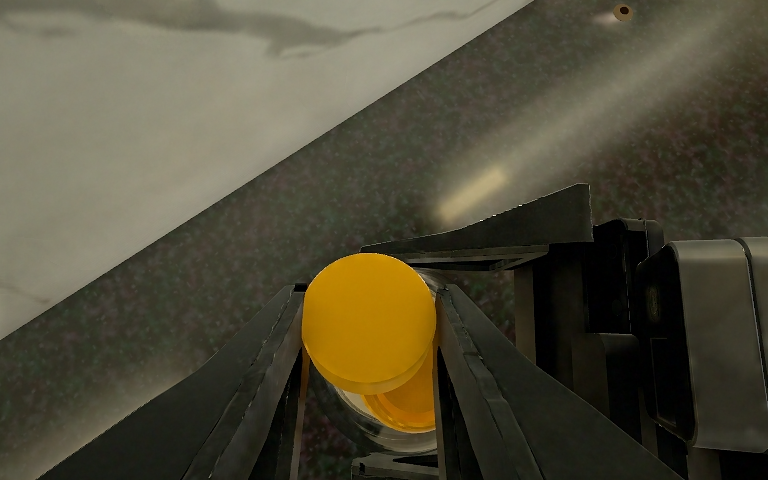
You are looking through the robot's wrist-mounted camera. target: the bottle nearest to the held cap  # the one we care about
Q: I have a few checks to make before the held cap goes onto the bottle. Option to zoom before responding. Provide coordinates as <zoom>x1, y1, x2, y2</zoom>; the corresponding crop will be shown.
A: <zoom>200, 110, 570, 480</zoom>
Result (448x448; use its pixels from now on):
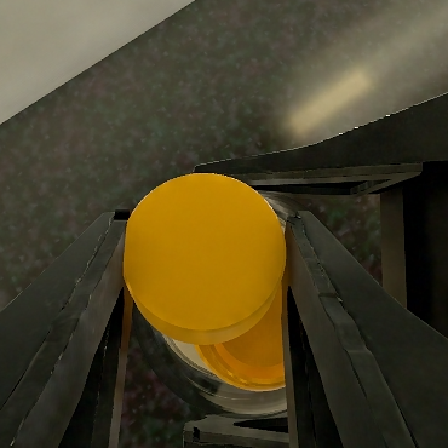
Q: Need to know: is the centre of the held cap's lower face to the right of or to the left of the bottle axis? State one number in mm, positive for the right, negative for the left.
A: -11.9
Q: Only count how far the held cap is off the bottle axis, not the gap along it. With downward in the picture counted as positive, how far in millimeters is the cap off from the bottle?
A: -10.5 mm
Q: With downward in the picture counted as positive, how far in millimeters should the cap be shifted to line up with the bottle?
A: +10.5 mm
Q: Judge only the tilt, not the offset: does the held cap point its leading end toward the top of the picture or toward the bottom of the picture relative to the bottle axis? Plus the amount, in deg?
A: 14.7 deg down
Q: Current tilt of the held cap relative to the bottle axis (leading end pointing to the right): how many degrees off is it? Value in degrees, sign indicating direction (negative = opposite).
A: -0.3
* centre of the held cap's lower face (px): (204, 265)
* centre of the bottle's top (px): (264, 320)
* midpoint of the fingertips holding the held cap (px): (207, 237)
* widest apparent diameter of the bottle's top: 132 px
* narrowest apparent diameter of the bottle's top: 124 px
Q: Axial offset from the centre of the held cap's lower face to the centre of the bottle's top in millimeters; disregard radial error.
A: Hard to tell from nearly end-on: probably 0 to 11 mm. A side view would settle it.
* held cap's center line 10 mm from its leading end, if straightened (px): (203, 265)
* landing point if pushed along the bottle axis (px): (204, 266)
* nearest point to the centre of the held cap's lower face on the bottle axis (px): (267, 322)
